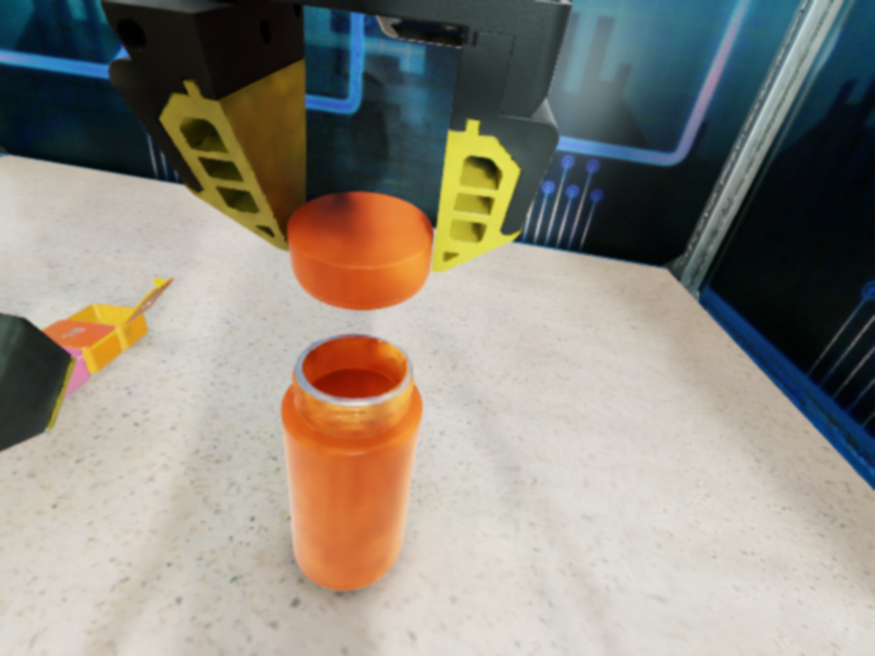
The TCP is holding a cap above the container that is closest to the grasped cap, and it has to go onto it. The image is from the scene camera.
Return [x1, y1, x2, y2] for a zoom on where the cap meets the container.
[240, 180, 540, 480]
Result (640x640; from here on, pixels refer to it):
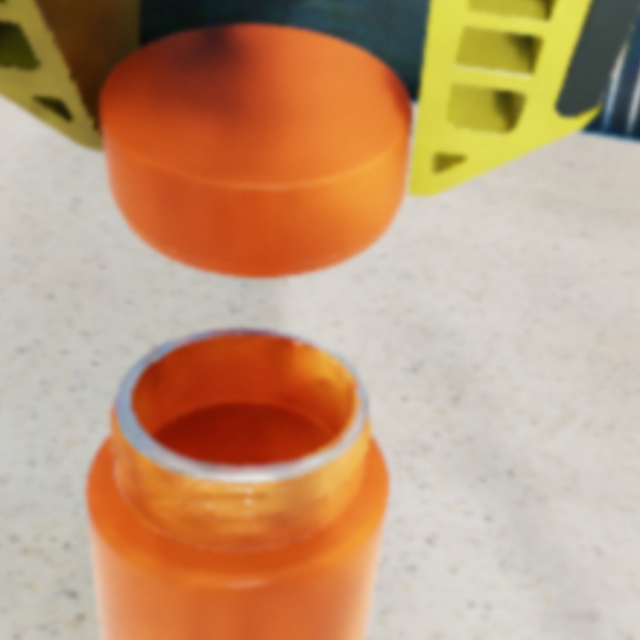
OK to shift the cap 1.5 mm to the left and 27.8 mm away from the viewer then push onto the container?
Not yet. That move goes the wrong way. Tilt the cap's rear end 2.8° to the right and 13.2° away from the viewer, pivoting on its lower end. Move the cap 1.5 mm to the left and 27.8 mm toward the viewer. Then slide it straight on.
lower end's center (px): (262, 185)
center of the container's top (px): (245, 392)
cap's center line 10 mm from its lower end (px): (261, 137)
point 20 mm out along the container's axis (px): (249, 289)
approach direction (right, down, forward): [-0.13, 0.85, 0.51]
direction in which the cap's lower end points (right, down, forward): [-0.11, 0.71, 0.70]
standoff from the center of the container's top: 25.5 mm
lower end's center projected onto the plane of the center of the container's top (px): (257, 307)
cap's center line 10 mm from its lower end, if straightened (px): (264, 131)
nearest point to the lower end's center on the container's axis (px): (250, 257)
